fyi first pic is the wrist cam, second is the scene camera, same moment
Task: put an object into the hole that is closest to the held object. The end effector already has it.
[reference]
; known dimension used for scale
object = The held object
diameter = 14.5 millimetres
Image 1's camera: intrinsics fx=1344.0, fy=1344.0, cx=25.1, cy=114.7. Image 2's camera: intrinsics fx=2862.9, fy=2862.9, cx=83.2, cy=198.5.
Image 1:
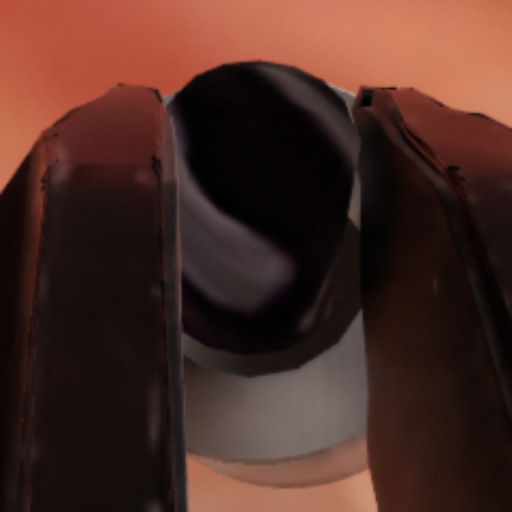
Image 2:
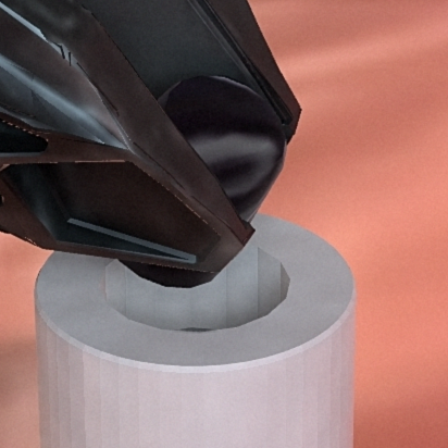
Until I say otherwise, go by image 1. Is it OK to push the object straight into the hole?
Not yet. Swing the object's upper end 12° left and 25° down in the image, pivoting on its lower end. Move the object 3.4 mm up in the image. Then slide it straight in.

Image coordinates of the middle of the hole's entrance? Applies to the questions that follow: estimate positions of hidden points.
(250, 257)

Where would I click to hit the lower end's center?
(243, 281)

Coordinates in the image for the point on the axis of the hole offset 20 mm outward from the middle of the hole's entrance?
(215, 193)

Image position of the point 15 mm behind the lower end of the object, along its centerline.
(256, 155)

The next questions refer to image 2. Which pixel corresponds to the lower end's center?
(164, 234)

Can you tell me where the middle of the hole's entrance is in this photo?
(194, 282)

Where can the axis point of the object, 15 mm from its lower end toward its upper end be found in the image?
(213, 145)

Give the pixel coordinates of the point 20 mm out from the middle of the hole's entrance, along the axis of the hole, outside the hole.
(193, 118)

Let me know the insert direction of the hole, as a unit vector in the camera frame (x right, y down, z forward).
[0.03, 0.88, 0.48]

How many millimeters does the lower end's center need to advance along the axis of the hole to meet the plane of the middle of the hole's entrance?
5.5 mm

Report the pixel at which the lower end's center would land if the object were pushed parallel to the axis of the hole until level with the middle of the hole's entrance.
(164, 278)

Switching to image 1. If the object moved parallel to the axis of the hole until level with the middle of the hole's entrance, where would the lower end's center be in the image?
(252, 295)
